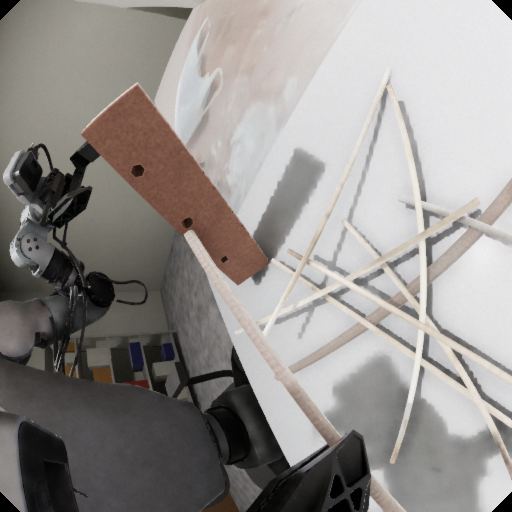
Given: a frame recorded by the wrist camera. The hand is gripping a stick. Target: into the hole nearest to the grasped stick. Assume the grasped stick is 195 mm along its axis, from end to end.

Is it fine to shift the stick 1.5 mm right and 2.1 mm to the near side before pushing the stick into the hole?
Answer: No. Tilt the stick's rear end 7 deg left and 5 deg to the near side, pivoting on its leading end. Then make that move, and push it straight in.
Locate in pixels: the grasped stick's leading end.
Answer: (189, 234)
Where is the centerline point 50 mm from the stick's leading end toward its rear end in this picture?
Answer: (231, 300)
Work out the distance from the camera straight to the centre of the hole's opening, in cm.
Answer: 14.6 cm
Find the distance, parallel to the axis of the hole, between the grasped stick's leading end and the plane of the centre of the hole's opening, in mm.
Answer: 8.3 mm
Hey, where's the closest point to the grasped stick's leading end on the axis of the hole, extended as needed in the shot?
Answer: (190, 231)
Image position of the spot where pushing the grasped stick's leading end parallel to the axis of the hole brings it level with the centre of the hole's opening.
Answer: (186, 226)
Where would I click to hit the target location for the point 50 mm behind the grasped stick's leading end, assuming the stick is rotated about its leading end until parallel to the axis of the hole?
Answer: (217, 301)
